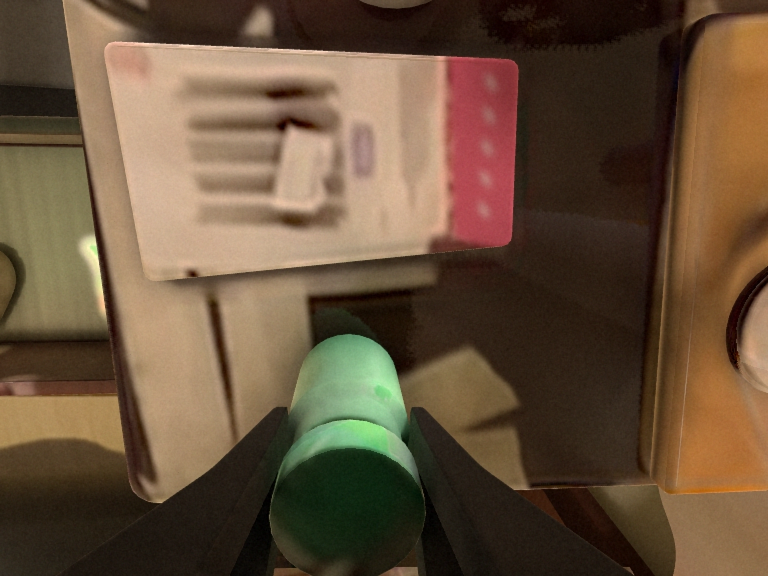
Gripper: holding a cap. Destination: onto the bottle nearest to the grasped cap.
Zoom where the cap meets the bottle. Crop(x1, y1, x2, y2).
crop(230, 356, 450, 576)
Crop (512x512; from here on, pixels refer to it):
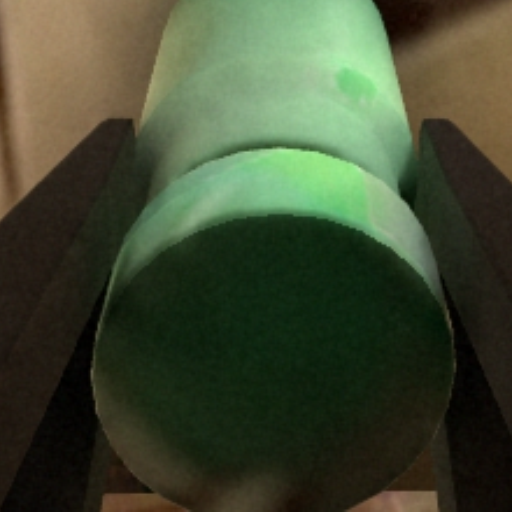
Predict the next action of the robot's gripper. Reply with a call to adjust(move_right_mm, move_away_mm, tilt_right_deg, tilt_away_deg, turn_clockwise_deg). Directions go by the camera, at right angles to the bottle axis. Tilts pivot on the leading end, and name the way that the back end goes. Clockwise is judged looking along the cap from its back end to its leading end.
adjust(-0.2, -2.1, 0, 0, 0)
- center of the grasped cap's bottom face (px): (275, 294)
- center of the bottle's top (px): (274, 261)
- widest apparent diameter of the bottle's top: 273 px
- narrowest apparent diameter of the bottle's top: 237 px
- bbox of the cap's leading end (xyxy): [111, 145, 437, 433]
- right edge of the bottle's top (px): (410, 257)
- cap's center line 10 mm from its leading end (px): (275, 370)
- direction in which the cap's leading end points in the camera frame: [-0.07, -0.22, 0.97]
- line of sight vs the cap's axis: 34.9°
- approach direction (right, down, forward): [-0.07, -0.22, 0.97]
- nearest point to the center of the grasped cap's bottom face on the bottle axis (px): (274, 273)
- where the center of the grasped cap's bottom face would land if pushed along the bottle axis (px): (275, 281)
